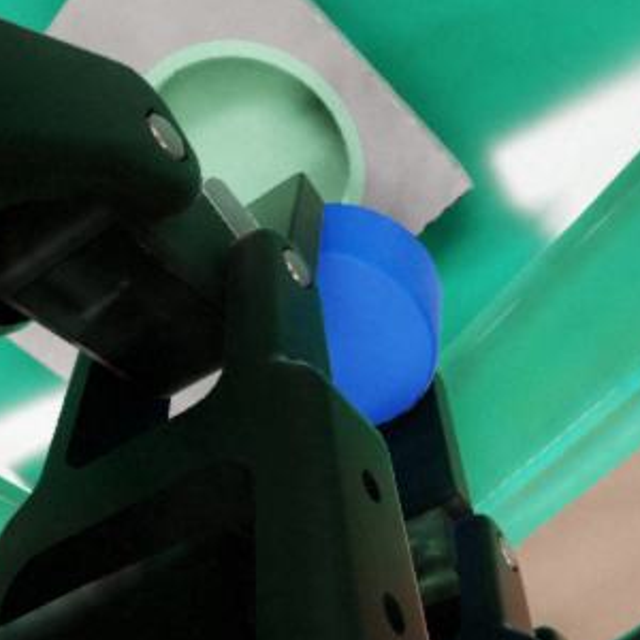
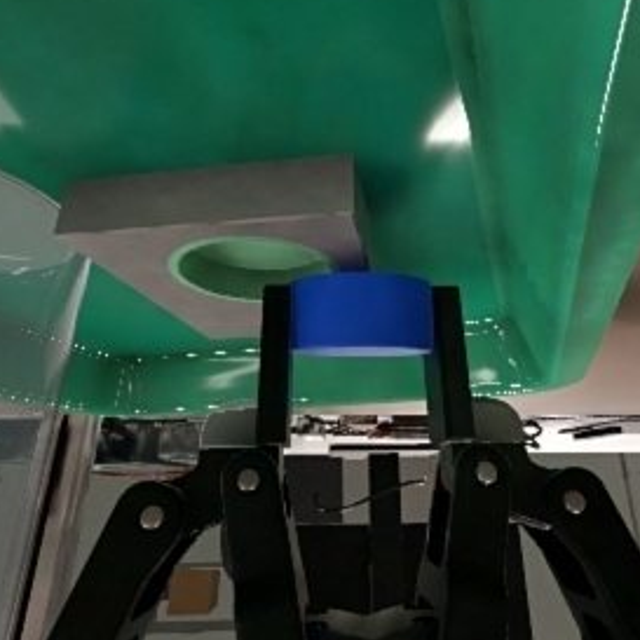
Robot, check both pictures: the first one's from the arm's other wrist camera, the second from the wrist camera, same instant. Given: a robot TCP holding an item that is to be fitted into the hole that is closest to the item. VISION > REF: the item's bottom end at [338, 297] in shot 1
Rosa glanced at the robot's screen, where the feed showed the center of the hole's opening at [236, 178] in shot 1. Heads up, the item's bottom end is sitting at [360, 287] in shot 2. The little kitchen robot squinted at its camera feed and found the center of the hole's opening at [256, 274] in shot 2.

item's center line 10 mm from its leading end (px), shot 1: [329, 327]
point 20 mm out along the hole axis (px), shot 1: [217, 215]
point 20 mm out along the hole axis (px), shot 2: [251, 346]
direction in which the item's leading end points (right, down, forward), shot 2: [0.00, -0.97, 0.23]
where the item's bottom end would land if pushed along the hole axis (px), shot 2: [359, 270]
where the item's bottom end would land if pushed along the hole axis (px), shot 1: [338, 286]
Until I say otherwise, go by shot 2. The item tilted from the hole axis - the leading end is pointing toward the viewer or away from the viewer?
toward
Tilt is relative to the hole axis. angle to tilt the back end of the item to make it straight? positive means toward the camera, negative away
+10°
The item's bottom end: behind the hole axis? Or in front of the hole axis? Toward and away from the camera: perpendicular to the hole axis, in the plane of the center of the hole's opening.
in front
